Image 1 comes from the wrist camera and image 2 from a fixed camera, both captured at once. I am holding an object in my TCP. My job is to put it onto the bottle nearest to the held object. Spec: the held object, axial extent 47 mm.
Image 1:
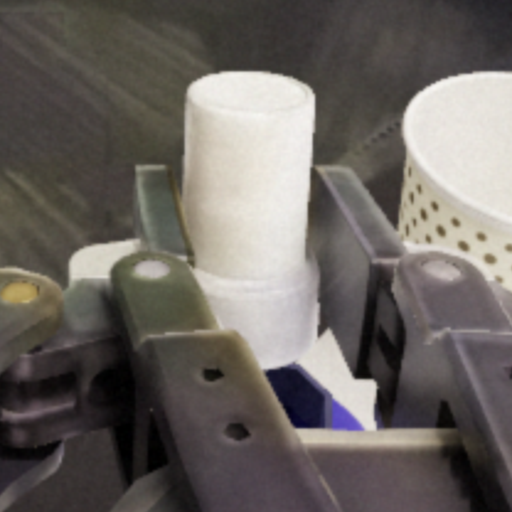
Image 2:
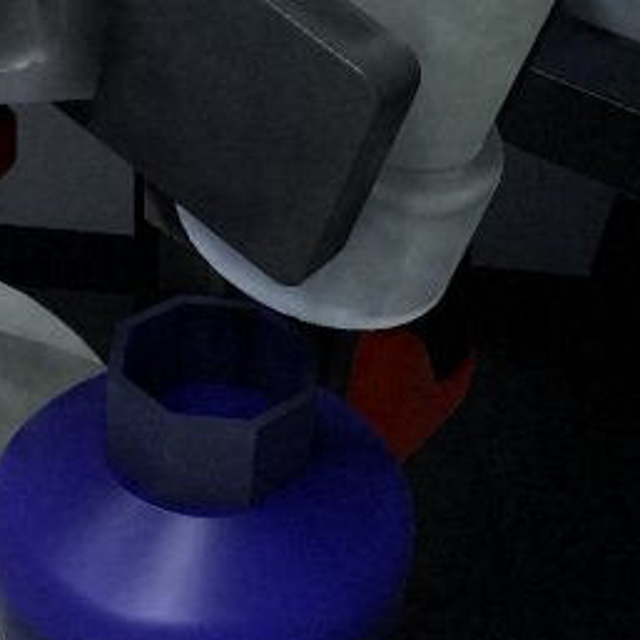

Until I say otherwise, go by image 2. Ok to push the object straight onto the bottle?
Not yet. Tilt the object's top 12 deg to the left and 7 deg away from the viewer, pivoting on its bottom. Shift the object 9 mm to the left and 3 mm toward the viewer. Then slide it straight on.
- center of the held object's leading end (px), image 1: [238, 325]
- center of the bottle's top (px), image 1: [274, 404]
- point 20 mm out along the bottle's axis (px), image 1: [285, 334]
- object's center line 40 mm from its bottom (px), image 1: [249, 128]
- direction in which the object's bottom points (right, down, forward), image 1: [0.02, 0.92, 0.38]
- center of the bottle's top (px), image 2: [216, 358]
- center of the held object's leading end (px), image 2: [317, 225]
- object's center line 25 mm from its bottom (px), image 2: [408, 7]
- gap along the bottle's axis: 16 mm
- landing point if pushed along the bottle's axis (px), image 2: [302, 349]
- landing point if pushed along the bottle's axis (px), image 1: [231, 379]
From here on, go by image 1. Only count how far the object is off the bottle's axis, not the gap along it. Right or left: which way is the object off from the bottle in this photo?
It's off to the left.
